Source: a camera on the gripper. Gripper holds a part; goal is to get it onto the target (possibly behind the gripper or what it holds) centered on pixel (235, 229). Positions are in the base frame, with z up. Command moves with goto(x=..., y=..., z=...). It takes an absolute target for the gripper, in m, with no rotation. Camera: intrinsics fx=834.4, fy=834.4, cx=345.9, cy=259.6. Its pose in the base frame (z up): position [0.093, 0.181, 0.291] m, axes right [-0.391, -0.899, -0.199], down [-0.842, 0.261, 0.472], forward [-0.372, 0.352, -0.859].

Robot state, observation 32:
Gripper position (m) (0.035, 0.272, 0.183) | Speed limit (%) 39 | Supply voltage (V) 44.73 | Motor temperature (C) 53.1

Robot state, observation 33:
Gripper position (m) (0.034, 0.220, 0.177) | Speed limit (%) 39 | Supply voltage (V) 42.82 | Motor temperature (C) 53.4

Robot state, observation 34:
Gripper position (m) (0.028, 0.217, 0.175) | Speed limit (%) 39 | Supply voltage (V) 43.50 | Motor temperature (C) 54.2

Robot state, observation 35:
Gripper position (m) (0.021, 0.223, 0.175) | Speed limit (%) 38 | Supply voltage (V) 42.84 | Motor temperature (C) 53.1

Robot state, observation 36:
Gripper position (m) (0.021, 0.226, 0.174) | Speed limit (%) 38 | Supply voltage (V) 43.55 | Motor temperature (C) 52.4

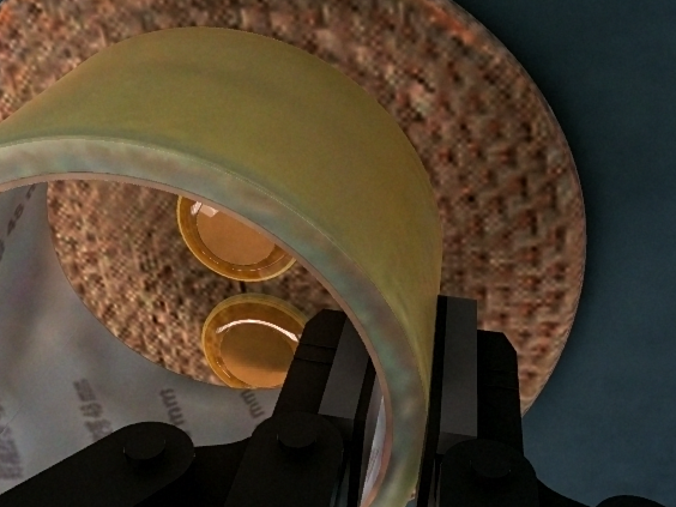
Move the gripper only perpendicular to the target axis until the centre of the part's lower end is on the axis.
goto(x=0.019, y=0.229, z=0.174)

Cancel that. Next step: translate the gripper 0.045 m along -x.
goto(x=-0.024, y=0.226, z=0.174)

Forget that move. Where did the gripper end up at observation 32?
(0.035, 0.272, 0.183)
